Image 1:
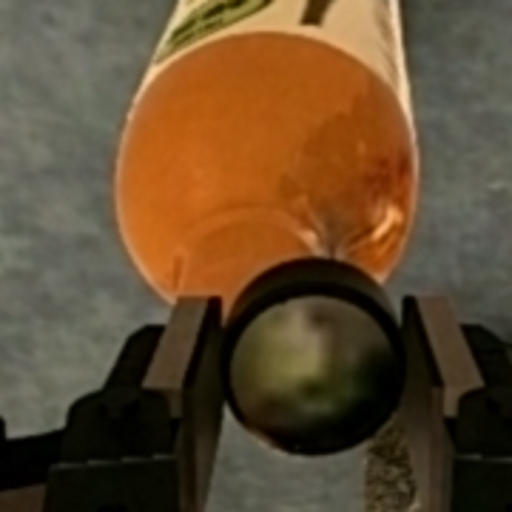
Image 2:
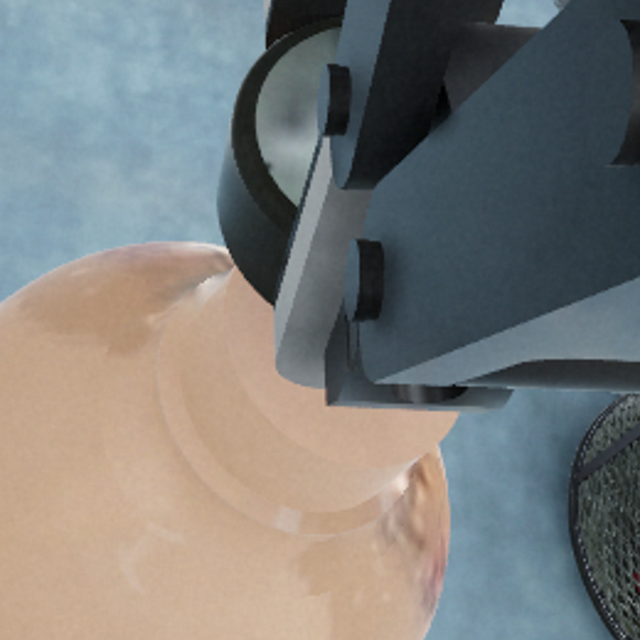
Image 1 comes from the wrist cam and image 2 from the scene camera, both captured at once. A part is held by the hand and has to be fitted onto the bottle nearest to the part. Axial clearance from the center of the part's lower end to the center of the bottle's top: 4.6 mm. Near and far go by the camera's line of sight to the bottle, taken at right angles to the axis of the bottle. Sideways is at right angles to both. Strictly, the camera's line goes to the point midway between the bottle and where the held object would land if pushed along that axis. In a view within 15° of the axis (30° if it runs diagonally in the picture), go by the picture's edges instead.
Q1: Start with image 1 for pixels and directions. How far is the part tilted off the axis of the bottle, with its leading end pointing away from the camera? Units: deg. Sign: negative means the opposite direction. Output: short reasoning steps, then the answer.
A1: Leading end at (312,338)
10 mm back along its center line: (311,362)
If it were straight, that would be at (310,377)
The difference has a component of 13.7 px towards the camera
At about 4.86 px/mm, that's 13.7 / 4.86 = 2.8 mm
Its rear end leans asin(2.8 / 10) = 16° that way, so its leading end points away from the camera
So: +16
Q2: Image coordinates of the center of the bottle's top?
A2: (248,320)
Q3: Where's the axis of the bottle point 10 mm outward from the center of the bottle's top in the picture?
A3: (242,356)
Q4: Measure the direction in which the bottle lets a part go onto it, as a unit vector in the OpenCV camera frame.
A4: [0.04, -0.51, 0.86]
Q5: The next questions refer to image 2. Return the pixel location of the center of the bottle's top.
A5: (348,340)
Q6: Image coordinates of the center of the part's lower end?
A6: (366,217)
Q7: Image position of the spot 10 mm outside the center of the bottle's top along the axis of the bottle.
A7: (394,293)
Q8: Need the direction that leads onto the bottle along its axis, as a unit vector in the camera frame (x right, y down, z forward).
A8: [-0.39, 0.49, 0.78]
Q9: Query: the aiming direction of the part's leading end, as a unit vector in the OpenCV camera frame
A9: [-0.11, 0.54, 0.83]
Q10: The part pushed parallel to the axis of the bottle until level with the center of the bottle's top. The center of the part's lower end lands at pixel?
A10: (346,239)
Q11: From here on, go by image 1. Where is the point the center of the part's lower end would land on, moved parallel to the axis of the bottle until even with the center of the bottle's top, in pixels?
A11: (313,322)
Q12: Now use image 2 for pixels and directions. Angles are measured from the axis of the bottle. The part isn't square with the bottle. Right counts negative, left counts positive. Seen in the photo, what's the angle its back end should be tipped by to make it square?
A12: -13°
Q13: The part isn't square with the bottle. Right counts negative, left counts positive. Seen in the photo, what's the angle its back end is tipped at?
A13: 13°
